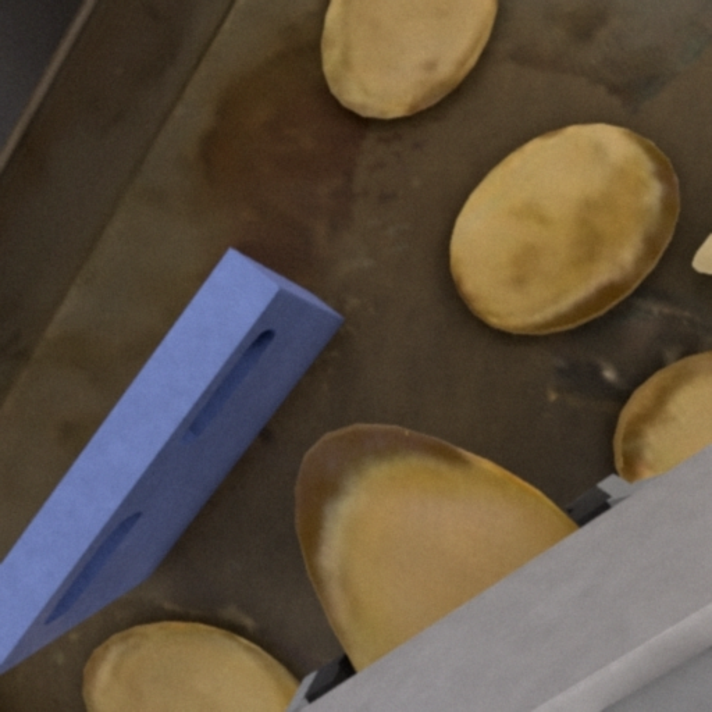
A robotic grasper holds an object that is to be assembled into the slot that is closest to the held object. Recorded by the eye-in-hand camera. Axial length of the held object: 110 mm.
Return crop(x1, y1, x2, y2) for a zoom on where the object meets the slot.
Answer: crop(120, 210, 560, 650)
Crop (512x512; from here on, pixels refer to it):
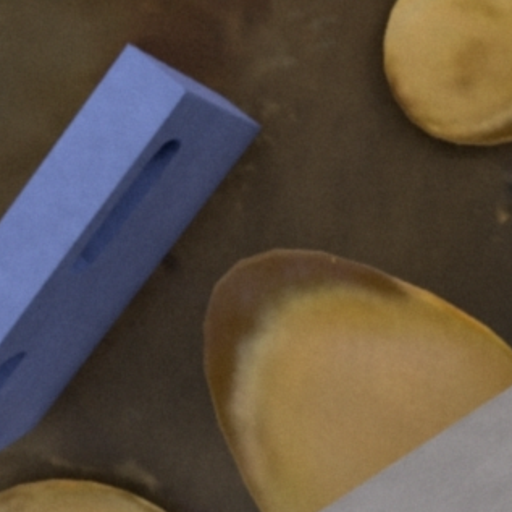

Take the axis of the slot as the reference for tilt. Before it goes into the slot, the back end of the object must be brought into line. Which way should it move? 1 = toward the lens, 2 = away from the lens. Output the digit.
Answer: 2

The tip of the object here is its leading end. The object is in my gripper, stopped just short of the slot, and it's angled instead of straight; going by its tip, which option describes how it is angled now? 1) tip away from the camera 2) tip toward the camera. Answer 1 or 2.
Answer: 1

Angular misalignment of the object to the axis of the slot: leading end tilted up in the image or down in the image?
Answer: Up

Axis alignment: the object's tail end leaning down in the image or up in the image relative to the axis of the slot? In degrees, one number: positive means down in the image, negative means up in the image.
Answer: 8

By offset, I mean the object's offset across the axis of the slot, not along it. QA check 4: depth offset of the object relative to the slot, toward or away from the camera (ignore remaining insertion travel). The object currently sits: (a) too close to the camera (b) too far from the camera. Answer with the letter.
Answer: a

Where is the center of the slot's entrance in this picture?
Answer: [125, 207]

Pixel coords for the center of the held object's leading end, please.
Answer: [228, 272]

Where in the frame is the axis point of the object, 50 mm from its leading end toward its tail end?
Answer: [377, 440]

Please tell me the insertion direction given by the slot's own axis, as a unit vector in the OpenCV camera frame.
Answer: [-0.77, -0.61, 0.18]

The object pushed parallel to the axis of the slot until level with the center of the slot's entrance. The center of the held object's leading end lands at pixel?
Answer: [128, 186]
